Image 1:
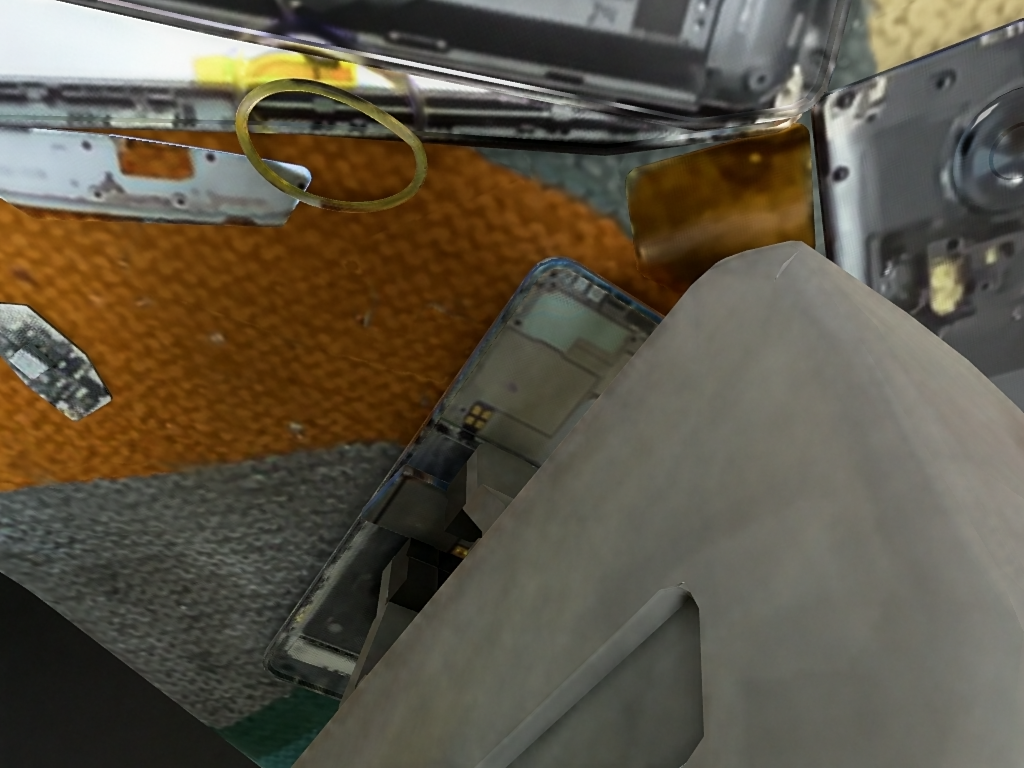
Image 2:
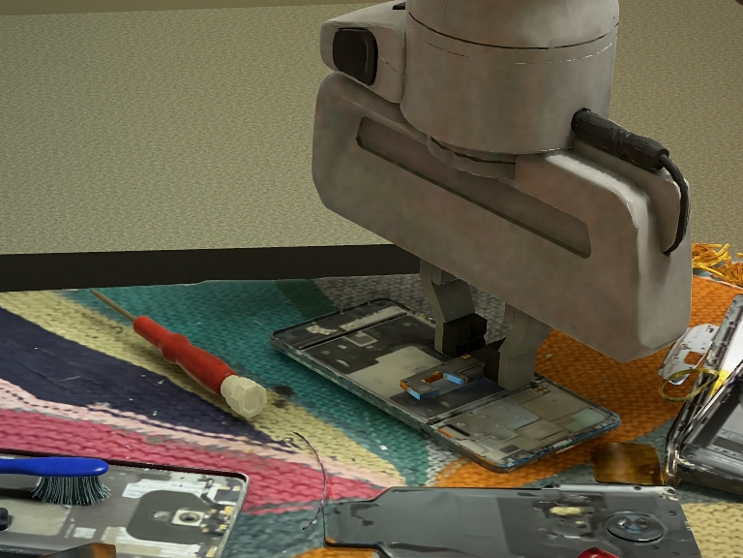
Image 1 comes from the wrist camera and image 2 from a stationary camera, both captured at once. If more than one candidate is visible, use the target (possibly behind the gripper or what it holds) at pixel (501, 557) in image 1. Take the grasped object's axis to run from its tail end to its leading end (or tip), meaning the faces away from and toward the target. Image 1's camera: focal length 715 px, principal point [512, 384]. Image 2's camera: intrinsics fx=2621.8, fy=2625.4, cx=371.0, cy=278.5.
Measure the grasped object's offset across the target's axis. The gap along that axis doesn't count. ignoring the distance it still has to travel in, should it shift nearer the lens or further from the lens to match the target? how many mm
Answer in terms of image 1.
further from the lens, 10.2 mm
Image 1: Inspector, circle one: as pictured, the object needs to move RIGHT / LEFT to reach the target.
Right
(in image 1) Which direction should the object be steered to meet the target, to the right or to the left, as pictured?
It should be steered to the right.
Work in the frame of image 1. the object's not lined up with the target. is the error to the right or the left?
to the left
